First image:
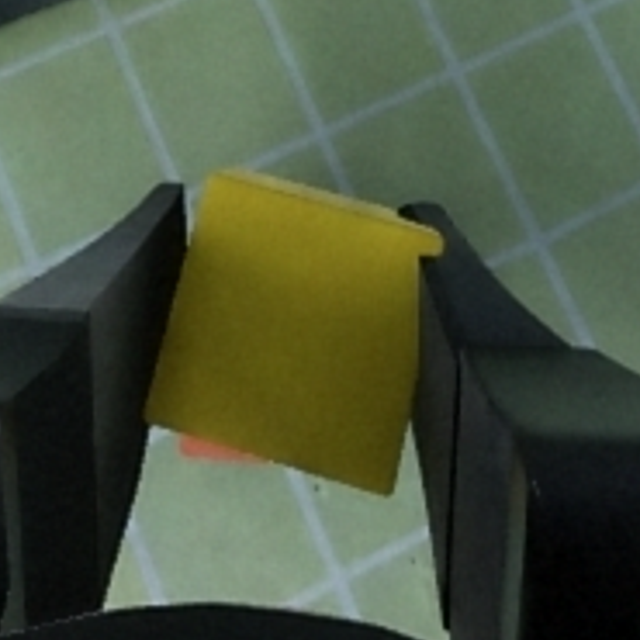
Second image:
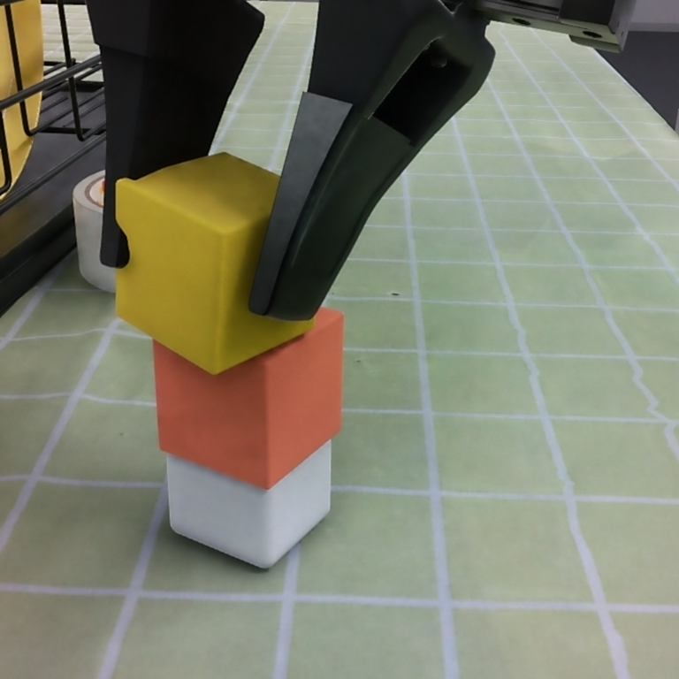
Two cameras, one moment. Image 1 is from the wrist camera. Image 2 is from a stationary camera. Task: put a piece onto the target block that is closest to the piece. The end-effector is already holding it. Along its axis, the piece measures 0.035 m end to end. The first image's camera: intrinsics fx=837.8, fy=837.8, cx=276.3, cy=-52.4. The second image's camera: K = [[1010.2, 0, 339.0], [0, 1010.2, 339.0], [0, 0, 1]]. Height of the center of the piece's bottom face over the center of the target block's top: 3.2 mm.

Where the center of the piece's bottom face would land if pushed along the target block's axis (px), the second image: (216, 335)
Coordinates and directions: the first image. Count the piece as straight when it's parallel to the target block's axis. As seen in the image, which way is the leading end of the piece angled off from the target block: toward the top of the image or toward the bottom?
bottom
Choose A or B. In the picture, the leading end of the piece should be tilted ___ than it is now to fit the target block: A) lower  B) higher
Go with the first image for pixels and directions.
B
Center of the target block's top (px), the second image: (249, 318)
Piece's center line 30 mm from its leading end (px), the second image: (222, 207)
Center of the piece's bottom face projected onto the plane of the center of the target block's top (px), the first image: (300, 283)
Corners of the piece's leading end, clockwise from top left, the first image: (232, 165), (418, 216), (375, 417), (182, 359)
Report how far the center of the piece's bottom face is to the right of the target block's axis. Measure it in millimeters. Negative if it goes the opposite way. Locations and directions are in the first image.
2.1
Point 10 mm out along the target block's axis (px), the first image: (293, 373)
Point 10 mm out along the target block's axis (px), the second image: (249, 281)
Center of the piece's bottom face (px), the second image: (216, 323)
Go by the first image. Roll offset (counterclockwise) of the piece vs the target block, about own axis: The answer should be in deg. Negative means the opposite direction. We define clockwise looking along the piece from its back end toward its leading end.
-9
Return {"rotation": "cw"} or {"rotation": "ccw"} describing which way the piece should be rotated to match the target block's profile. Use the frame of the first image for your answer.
{"rotation": "ccw"}
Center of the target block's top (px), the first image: (288, 357)
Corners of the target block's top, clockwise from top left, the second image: (149, 327), (235, 281), (346, 310), (266, 363)
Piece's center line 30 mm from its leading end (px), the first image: (296, 321)
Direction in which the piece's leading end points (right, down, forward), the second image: [-0.11, 0.86, 0.50]
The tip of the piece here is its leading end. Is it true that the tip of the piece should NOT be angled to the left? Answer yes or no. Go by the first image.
no
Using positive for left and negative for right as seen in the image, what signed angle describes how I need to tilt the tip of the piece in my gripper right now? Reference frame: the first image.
7°
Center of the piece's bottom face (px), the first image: (301, 287)
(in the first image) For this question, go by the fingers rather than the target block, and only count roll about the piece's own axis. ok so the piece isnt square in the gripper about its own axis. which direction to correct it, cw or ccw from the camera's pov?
ccw
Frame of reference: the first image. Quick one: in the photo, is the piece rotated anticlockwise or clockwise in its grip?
It's rotated clockwise in its grip.
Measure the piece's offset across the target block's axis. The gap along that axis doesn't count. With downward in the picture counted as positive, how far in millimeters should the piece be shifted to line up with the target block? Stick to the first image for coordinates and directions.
+12.2 mm
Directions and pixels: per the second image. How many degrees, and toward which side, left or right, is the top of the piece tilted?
5 degrees, right
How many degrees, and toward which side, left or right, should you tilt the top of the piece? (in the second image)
5 degrees, left
